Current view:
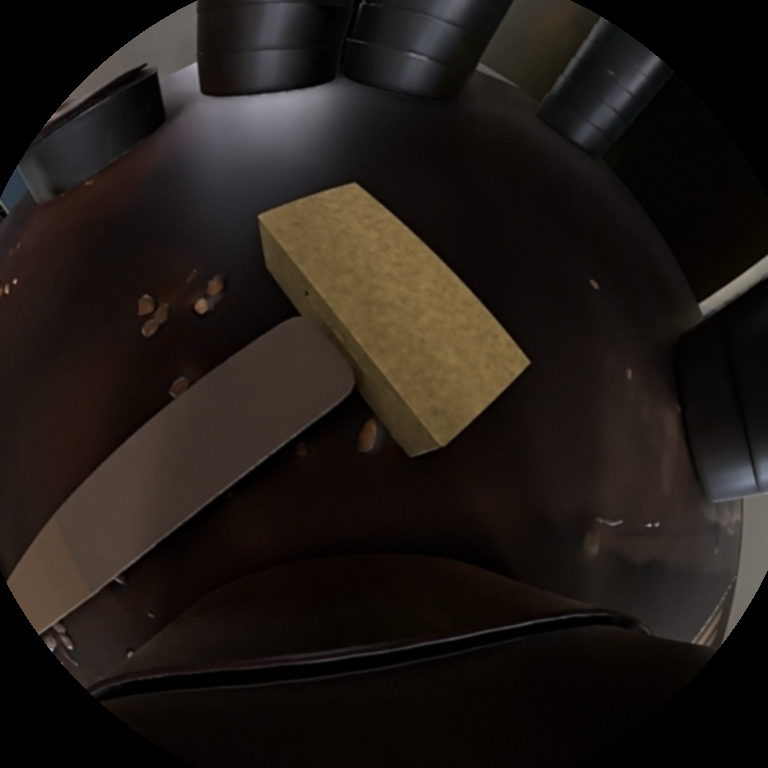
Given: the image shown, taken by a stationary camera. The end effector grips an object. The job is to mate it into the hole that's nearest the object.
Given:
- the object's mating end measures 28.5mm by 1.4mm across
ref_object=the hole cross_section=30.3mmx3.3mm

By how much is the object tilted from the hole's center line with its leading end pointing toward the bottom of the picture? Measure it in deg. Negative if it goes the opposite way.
-3

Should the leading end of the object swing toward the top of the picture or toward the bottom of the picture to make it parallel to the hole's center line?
down

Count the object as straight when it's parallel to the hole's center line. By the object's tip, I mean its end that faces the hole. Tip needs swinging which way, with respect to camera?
Away from the camera.

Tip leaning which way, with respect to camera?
Toward the camera.

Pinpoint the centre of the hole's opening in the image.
x=334, y=330

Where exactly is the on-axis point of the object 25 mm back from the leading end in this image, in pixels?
x=256, y=397

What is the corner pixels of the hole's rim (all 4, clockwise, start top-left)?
x=305, y=289, x=368, y=370, x=366, y=374, x=305, y=296

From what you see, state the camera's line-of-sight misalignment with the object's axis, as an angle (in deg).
76°

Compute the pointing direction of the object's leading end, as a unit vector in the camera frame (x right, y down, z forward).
[0.76, -0.57, 0.30]

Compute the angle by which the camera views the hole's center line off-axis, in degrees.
72°

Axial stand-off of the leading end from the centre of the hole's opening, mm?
2.4 mm

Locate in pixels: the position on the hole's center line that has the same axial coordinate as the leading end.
x=327, y=334

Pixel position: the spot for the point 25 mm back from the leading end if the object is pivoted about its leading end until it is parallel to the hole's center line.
x=254, y=394

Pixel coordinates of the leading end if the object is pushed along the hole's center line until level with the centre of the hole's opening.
x=340, y=339
